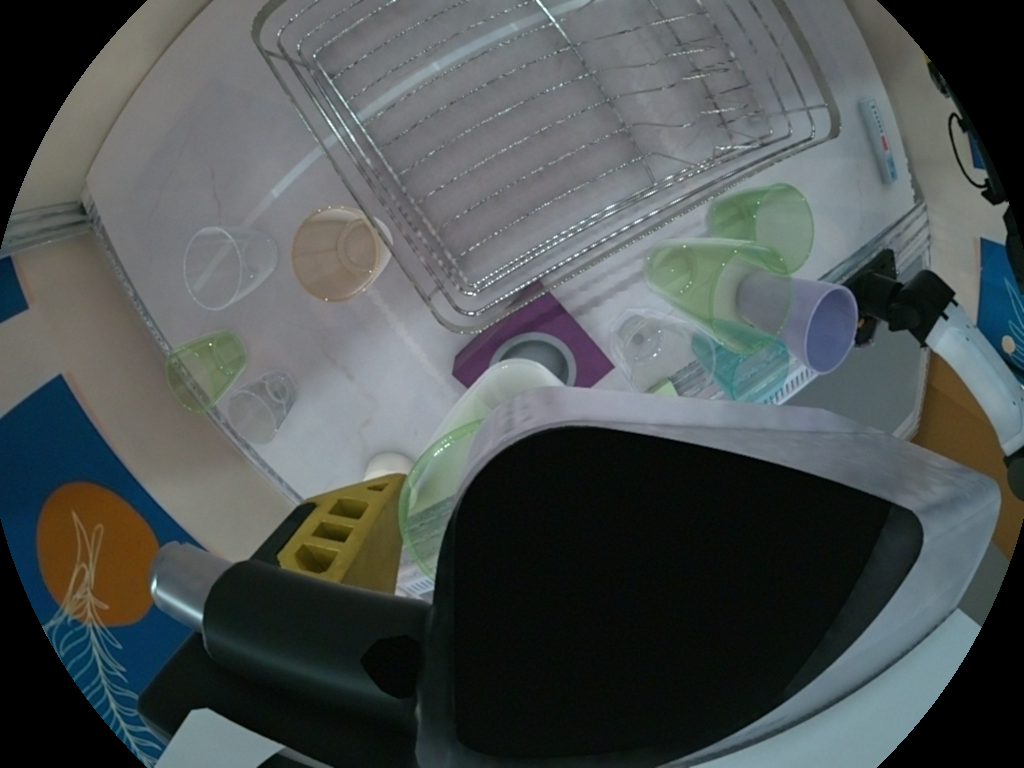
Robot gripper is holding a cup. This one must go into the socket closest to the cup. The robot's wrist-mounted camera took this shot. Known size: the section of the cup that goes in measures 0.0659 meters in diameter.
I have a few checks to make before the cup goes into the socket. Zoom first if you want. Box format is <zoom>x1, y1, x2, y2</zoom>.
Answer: <zoom>390, 270, 610, 490</zoom>
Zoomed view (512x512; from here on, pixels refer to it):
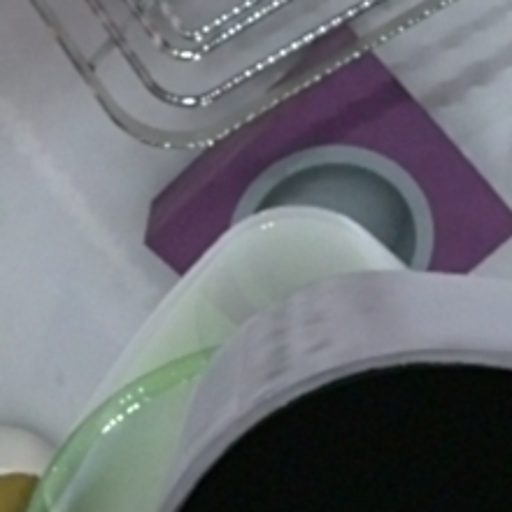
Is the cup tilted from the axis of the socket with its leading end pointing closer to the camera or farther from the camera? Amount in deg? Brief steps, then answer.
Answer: If it were straight, the cup would be seen about 29° from end-on
It's seen about 18° from end-on
Its rear end leans 29 - 18 = 11° closer to the camera, so its leading end points farther from the camera
Answer: farther, 11°
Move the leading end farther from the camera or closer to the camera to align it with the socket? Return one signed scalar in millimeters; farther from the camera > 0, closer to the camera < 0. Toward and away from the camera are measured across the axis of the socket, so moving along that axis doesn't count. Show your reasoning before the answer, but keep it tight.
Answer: Leading end at (297, 306), socket at (332, 244)
Gap along the axis ≈ 81.6 mm
Pushed straight in, it lands at (277, 203)
Its miss has a component of 52.7 px closer to the camera
Scale that way ≈ 2.39 px/mm
Offset = 52.7 / 2.39 = 22.1 mm
Answer: 22.1
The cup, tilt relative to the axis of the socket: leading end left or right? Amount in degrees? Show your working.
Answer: Leading end at (297, 306)
10 mm back along its center line: (297, 317)
If it were straight, that would be at (300, 323)
The difference has a component of 1.1 px left
At about 3.56 px/mm, that's 1.1 / 3.56 = 0.3 mm
Its rear end leans asin(0.3 / 10) = 2° that way, so its leading end points right
Answer: right, 2°
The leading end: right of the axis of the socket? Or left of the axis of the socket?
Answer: left
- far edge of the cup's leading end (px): (320, 397)
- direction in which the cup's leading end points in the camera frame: [0.00, -0.26, 0.96]
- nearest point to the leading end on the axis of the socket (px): (365, 354)
